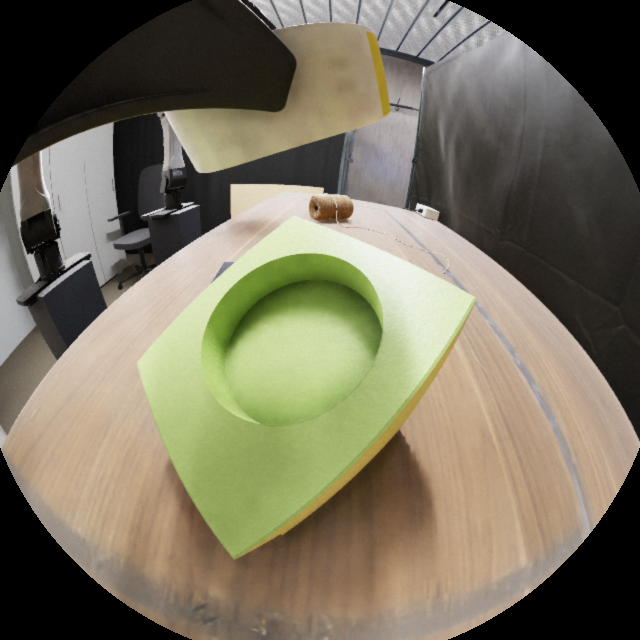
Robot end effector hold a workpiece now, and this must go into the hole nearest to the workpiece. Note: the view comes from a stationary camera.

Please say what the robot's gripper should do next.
Move the workpiece 29.2 mm left and 37.0 mm towards the camera. Then push it straight in.
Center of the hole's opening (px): (280, 323)
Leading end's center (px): (288, 126)
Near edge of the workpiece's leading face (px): (320, 140)
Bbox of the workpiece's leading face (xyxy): [196, 105, 390, 173]
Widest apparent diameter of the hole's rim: 194 px
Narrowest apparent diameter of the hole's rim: 157 px
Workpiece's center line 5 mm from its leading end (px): (284, 114)
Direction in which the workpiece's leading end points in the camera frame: [0.24, 0.52, 0.82]
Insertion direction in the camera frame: [0.25, 0.52, 0.81]
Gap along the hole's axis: 48.9 mm
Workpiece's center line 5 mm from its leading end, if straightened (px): (284, 114)
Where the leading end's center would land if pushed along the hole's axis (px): (324, 232)
